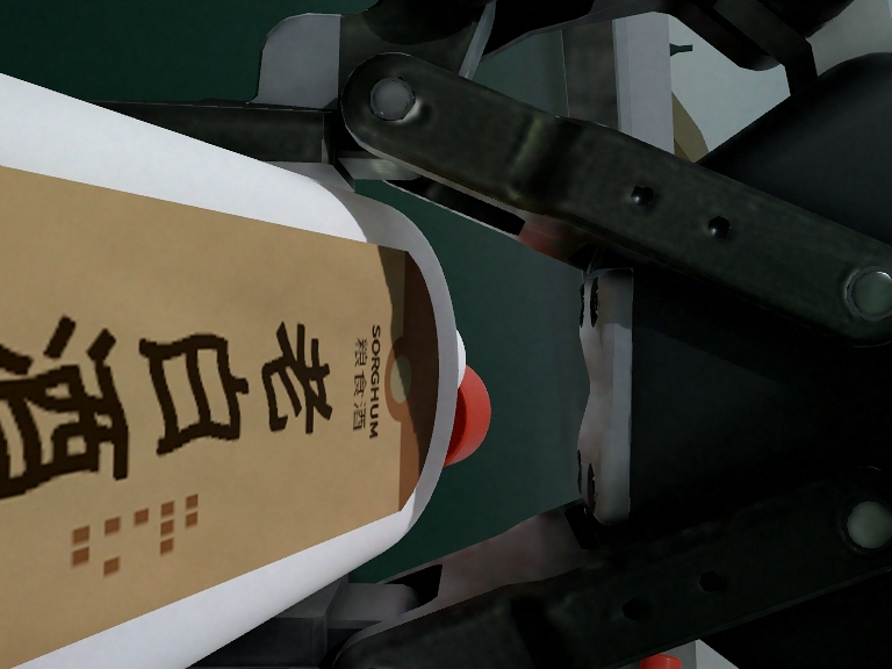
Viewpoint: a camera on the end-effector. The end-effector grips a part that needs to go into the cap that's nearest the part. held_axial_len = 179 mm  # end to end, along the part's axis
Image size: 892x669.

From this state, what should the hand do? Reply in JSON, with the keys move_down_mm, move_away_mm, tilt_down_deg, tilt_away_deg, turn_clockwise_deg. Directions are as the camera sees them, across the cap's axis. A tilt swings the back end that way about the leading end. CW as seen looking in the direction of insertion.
{"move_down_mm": 13.0, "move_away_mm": 7.2, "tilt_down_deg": -2, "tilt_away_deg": 2, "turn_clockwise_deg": 0}
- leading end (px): (418, 359)
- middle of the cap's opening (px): (414, 414)
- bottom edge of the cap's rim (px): (418, 469)
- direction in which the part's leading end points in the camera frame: [0.34, 0.00, 0.94]
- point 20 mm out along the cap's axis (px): (377, 420)
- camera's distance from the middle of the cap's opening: 21.1 cm
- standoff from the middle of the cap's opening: 10.4 mm
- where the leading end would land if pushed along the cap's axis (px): (436, 359)
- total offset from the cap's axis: 14.9 mm
